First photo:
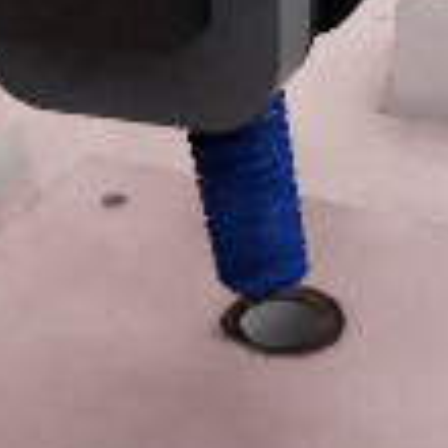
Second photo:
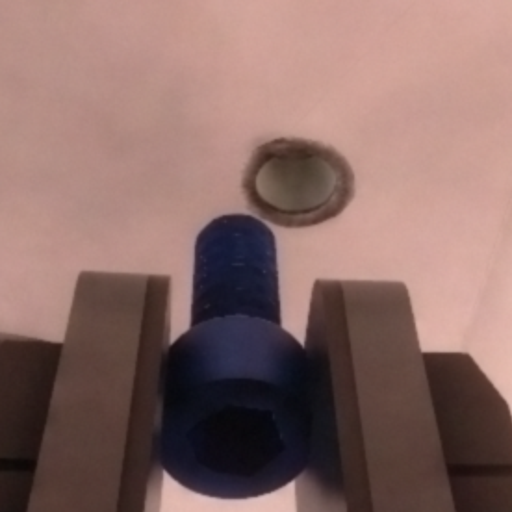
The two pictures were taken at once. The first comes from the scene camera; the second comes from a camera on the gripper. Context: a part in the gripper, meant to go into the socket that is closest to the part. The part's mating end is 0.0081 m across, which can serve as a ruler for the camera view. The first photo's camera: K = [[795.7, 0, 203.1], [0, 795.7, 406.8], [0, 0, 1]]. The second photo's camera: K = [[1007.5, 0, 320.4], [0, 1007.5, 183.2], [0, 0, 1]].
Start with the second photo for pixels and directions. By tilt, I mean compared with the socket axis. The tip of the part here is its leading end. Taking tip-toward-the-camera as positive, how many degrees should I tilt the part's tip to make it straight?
10.1 degrees
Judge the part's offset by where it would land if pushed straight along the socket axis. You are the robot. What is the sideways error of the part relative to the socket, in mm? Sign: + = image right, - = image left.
-6.4 mm
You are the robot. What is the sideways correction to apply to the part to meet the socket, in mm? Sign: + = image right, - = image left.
+6.4 mm
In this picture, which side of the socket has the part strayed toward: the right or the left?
It has strayed toward the left.
